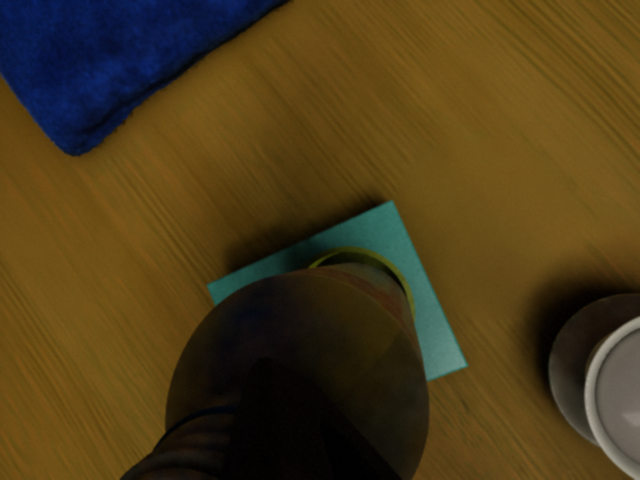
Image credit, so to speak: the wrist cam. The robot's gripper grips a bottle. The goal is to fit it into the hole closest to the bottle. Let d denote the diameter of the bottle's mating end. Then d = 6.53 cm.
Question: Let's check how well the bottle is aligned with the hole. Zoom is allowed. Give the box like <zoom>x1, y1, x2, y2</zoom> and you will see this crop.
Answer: <zoom>240, 200, 470, 430</zoom>
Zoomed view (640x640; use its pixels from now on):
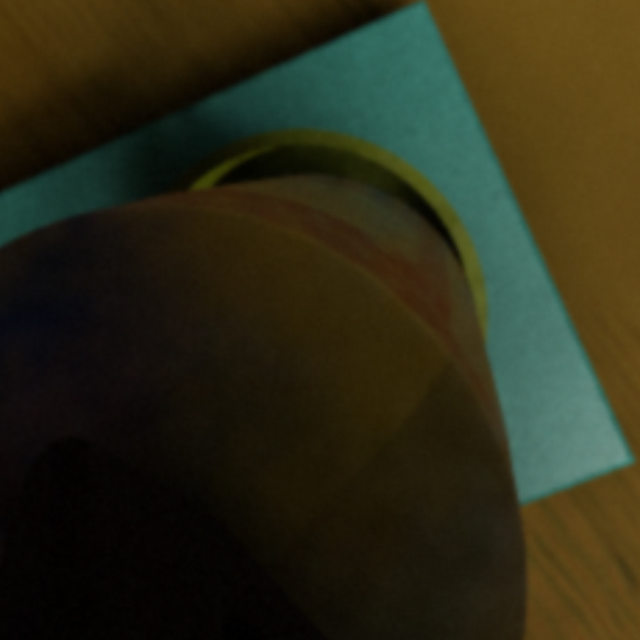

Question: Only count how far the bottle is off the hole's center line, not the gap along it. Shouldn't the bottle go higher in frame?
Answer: Yes

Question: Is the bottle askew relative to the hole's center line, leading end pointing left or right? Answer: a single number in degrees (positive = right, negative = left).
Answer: 0

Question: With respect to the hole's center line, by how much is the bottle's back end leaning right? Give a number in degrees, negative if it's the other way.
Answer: 0

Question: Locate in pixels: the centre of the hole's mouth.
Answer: (301, 311)

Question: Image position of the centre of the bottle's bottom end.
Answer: (314, 334)

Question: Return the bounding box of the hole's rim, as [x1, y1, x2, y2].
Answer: [140, 145, 470, 478]

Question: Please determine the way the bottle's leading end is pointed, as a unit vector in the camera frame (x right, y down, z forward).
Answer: [0.18, 0.03, 0.98]

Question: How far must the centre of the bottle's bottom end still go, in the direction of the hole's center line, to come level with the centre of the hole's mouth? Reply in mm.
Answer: Can't tell exactly from nearly end-on: probably 0 to 16 mm. A look from the side would settle it.

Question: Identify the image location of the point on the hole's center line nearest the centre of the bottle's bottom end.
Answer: (298, 314)

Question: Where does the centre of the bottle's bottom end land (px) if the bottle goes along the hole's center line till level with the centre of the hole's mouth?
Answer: (317, 330)
